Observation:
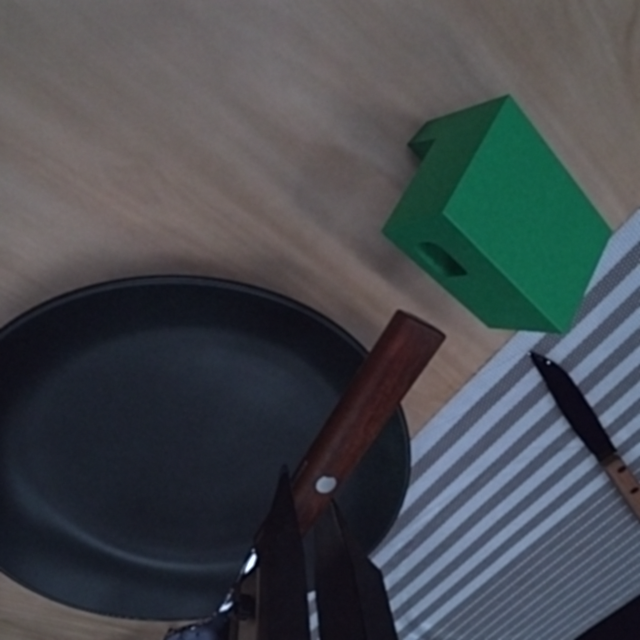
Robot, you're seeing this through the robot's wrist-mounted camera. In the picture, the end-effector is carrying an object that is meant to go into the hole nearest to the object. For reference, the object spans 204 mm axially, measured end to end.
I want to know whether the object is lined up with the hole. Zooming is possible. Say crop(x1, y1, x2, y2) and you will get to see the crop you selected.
crop(230, 190, 610, 570)
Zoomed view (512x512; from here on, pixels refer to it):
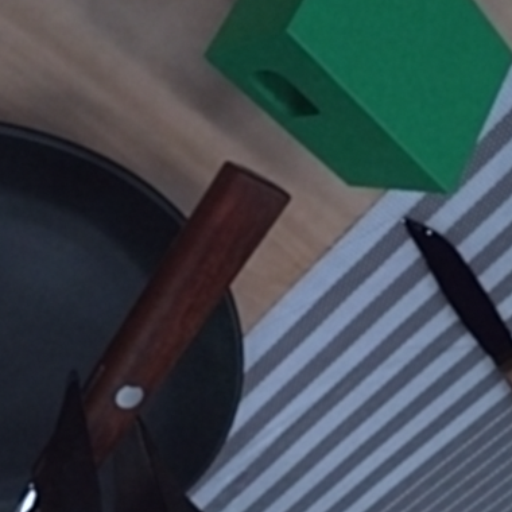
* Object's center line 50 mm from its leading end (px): [146, 343]
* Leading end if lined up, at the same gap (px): [243, 163]
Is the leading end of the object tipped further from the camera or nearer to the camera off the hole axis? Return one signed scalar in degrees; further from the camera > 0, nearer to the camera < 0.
-20.4
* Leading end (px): [259, 174]
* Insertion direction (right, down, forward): [0.51, -0.84, 0.18]
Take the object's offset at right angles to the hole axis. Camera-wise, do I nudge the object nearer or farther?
nearer
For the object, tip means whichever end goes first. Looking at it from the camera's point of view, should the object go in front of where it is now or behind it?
front
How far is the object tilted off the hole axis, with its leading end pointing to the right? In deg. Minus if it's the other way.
4.7
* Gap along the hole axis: 19.2 mm
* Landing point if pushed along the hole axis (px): [296, 105]
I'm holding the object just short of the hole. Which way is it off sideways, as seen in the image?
Right.
